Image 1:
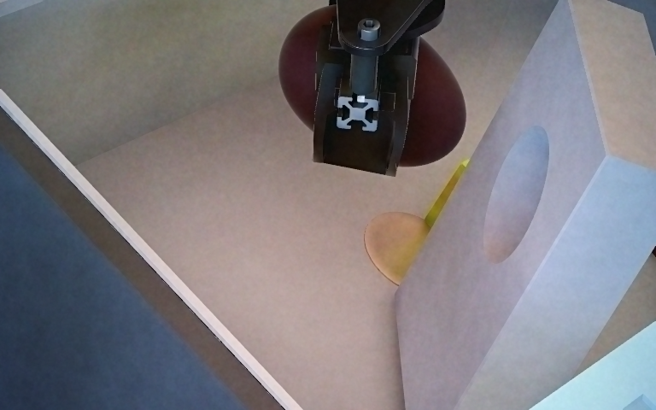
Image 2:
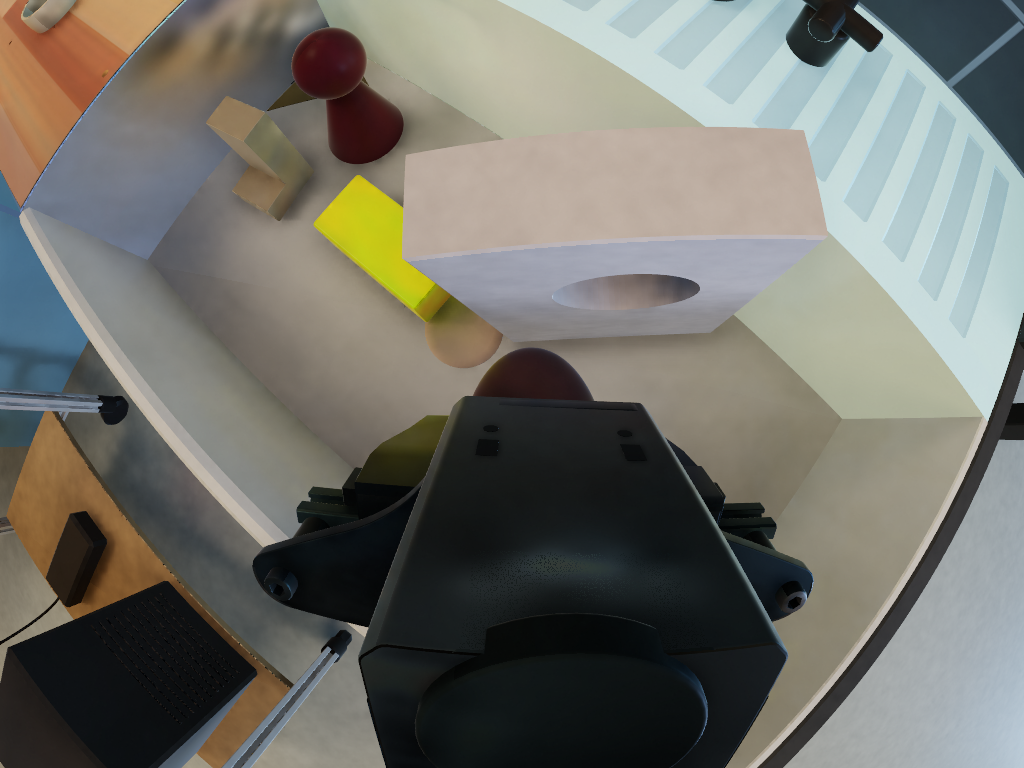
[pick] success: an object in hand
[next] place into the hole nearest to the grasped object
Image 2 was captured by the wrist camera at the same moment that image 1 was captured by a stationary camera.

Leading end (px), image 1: (455, 139)
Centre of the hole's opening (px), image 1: (515, 194)
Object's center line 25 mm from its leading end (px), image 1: (387, 97)
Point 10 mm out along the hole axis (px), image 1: (482, 183)
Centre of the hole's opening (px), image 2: (626, 294)
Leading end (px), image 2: (529, 350)
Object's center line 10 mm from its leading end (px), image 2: (531, 384)
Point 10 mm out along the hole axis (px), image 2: (628, 331)
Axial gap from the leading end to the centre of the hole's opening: 13.2 mm
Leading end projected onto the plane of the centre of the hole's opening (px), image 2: (528, 304)
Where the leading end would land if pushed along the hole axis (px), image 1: (496, 154)
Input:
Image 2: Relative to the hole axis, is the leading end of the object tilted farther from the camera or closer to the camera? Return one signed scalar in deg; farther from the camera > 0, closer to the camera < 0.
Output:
15
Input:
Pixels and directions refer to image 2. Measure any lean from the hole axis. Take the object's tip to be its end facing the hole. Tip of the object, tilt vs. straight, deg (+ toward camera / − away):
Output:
-15°
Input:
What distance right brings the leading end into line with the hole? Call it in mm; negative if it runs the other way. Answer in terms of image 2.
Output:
27.3
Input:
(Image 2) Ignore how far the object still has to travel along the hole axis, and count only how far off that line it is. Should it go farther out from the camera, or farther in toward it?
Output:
Farther in toward the camera, 7.0 mm.
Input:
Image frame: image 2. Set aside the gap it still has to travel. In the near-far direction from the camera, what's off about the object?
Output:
It's too far from the camera.
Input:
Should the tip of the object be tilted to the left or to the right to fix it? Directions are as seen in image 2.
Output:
The tip should be tilted to the right.
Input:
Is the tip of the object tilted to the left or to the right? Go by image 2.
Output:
The tip is tilted to the left.
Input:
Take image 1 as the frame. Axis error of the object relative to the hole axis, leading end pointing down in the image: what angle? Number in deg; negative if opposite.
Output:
12
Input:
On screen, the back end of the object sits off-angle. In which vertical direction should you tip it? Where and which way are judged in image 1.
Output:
Down
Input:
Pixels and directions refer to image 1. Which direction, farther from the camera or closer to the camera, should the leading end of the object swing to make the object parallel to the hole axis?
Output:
Closer
